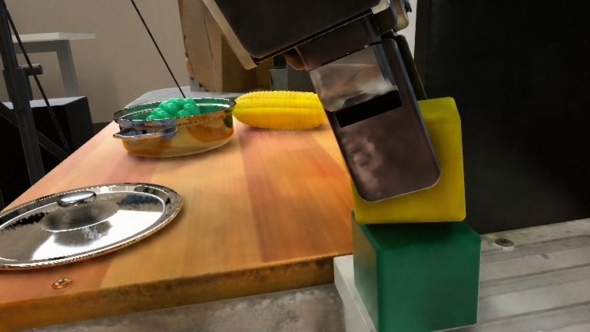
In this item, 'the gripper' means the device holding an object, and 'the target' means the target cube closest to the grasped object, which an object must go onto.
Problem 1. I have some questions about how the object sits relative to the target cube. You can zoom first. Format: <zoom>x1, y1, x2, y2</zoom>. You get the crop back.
<zoom>280, 100, 490, 310</zoom>
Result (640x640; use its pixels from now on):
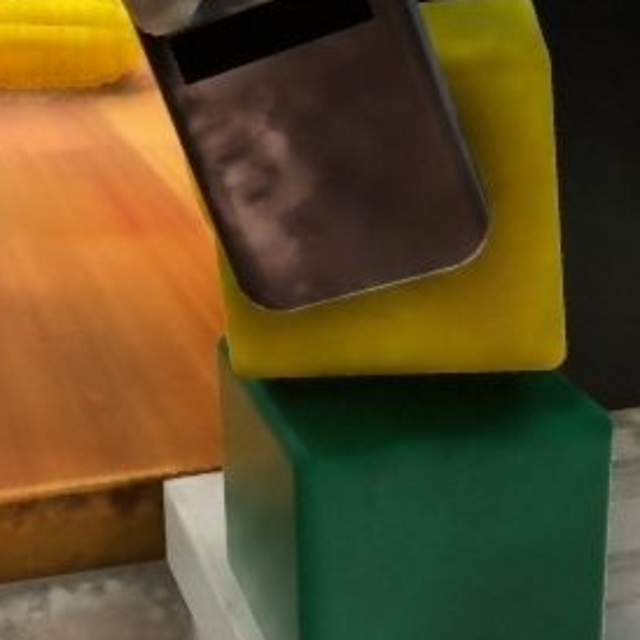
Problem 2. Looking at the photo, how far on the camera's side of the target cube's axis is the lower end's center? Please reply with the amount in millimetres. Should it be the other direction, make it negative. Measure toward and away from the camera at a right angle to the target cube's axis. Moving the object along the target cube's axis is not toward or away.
-5.0
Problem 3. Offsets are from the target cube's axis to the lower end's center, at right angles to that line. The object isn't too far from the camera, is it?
Yes, it is.
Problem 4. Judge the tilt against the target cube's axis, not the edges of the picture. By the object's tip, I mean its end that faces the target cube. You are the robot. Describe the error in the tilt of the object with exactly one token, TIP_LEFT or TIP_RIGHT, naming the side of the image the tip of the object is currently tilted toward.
TIP_RIGHT
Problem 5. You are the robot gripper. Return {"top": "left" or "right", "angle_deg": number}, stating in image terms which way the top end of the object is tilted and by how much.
{"top": "left", "angle_deg": 6}
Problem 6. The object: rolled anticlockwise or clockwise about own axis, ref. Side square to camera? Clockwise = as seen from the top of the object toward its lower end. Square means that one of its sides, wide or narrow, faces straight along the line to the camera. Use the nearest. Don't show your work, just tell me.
clockwise
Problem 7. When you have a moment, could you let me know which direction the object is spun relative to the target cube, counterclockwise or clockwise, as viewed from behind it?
Clockwise
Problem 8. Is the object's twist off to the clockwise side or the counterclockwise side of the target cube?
clockwise
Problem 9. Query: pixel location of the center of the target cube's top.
(398, 365)
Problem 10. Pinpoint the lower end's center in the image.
(398, 317)
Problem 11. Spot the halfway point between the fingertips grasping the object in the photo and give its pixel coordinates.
(371, 220)
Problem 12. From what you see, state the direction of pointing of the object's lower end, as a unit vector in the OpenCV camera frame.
[0.17, 0.95, 0.27]
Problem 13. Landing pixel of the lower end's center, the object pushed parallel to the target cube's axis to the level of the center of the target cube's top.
(398, 344)
